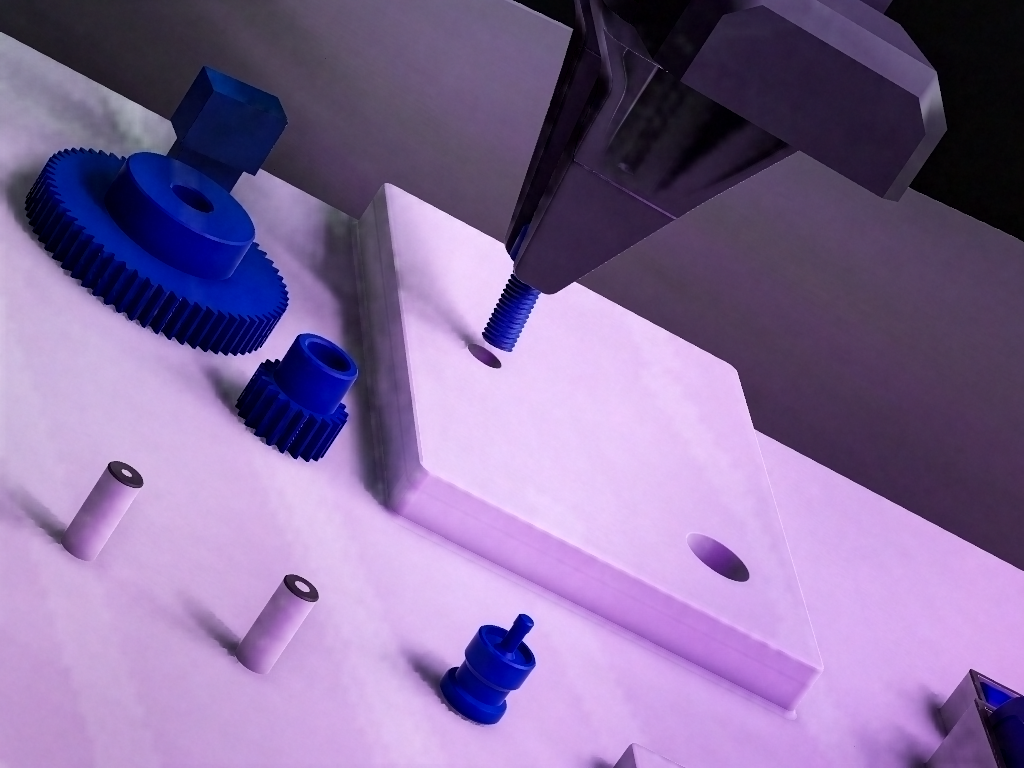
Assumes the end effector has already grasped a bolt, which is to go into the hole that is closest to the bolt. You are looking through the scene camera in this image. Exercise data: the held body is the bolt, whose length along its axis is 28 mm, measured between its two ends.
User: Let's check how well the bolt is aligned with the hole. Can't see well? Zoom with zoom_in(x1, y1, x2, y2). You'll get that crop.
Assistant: zoom_in(430, 230, 580, 380)
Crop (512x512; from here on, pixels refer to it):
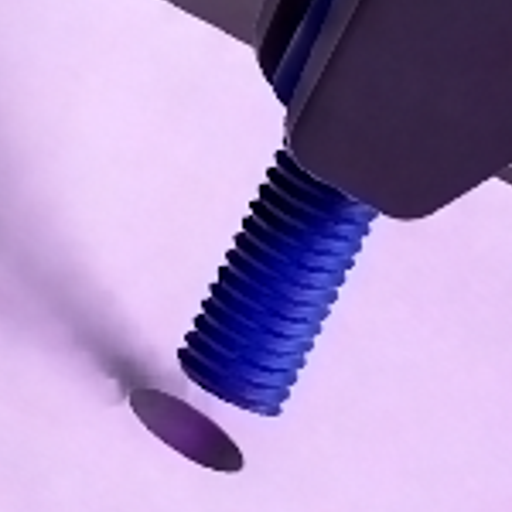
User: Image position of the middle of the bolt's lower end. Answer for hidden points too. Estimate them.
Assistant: [227, 386]
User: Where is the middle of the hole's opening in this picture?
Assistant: [187, 428]
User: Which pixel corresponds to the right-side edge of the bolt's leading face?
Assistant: [281, 414]
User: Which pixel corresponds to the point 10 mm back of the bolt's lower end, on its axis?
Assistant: [291, 259]
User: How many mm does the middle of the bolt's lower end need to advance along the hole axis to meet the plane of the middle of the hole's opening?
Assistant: 4.0 mm
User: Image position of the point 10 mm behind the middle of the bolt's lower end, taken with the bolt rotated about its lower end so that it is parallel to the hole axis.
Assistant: [305, 271]
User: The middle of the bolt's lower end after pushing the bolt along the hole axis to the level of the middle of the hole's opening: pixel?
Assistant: [195, 432]
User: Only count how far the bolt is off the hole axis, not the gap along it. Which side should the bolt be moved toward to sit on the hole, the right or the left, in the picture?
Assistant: left
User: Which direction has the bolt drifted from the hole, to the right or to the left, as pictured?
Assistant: It has drifted to the right.
